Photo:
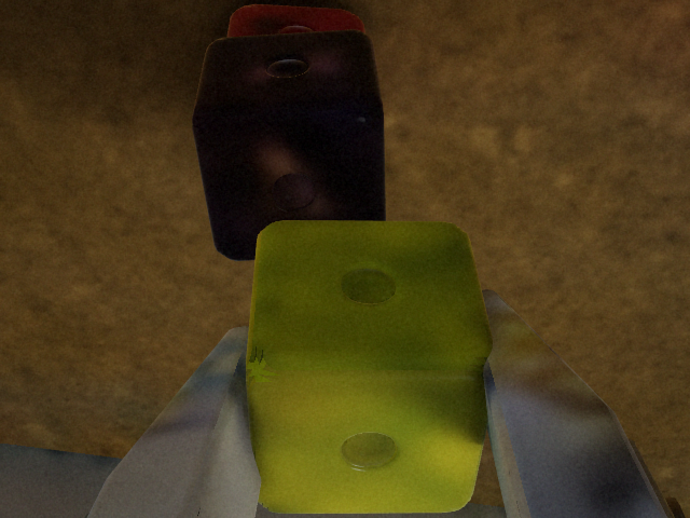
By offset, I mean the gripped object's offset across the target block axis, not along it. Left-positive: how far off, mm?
-11.5 mm
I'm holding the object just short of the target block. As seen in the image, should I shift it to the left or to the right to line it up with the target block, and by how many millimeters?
To the left, 11.5 mm
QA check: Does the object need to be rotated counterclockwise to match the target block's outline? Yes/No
Yes
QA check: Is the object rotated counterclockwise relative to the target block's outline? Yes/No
No
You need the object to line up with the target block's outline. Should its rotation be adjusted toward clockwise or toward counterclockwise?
It should be adjusted toward counterclockwise.
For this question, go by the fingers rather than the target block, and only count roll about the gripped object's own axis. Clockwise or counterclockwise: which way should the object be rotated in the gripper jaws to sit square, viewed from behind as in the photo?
Counterclockwise
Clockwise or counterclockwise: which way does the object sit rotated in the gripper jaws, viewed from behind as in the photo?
Clockwise
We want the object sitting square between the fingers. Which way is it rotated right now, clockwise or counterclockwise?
Right now it's rotated clockwise, by 12°.
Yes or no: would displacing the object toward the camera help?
Yes
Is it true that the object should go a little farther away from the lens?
No
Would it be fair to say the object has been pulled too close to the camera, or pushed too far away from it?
pushed
